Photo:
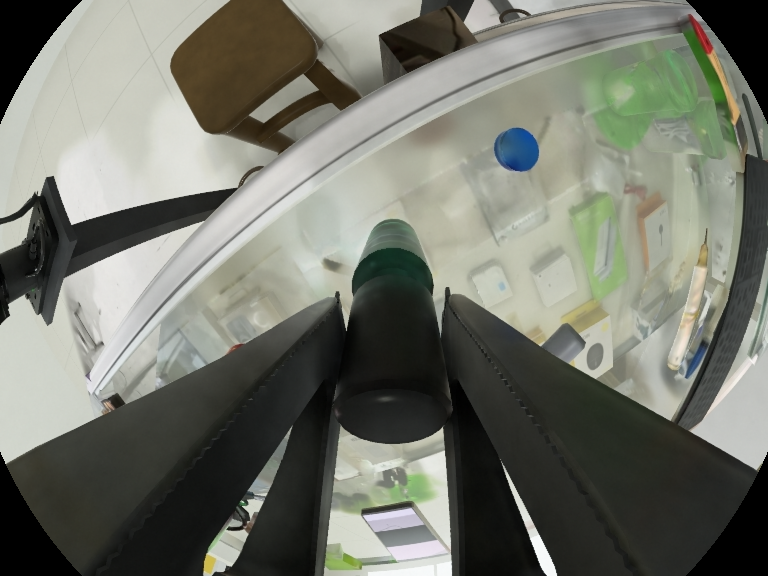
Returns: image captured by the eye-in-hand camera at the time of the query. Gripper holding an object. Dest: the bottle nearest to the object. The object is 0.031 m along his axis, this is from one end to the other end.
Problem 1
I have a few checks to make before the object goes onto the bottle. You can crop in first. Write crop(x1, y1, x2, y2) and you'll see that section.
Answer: crop(220, 150, 560, 490)
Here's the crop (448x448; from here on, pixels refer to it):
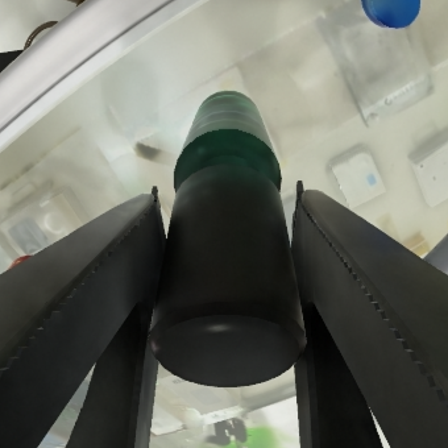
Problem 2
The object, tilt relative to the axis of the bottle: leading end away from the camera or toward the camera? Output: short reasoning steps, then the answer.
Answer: If it were straight, the object would be seen about 26° from end-on
It's seen about 38° from end-on
Its back end leans 38 - 26 = 12° away from the camera, so its leading end points toward the camera
Final answer: Toward
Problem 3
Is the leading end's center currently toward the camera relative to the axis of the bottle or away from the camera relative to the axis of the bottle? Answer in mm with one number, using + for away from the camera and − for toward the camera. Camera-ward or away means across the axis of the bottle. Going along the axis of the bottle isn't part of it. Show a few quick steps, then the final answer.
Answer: Leading end at [227, 211], bottle at [227, 192]
Gap along the axis ≈ 20.5 mm
Pushed straight on, it lands at [228, 173]
Its miss has a component of 18.9 px toward the camera
Scale that way ≈ 3.82 px/mm
Offset = 18.9 / 3.82 = 4.9 mm
Final answer: -4.9
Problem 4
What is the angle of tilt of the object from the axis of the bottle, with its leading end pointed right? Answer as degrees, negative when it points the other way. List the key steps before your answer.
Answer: Leading end at [227, 211]
30 mm back along its center line: [227, 348]
If it were straight, that would be at [226, 319]
The difference has a component of 1.2 px right
At about 7.87 px/mm, that's 1.2 / 7.87 = 0.2 mm
Its back end leans asin(0.2 / 30) = 0° that way
Final answer: 0
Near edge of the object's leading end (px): [228, 163]
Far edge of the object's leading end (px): [227, 251]
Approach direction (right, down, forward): [0.03, -0.37, 0.93]
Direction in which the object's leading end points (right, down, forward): [0.03, -0.55, 0.84]
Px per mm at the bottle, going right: 4.1
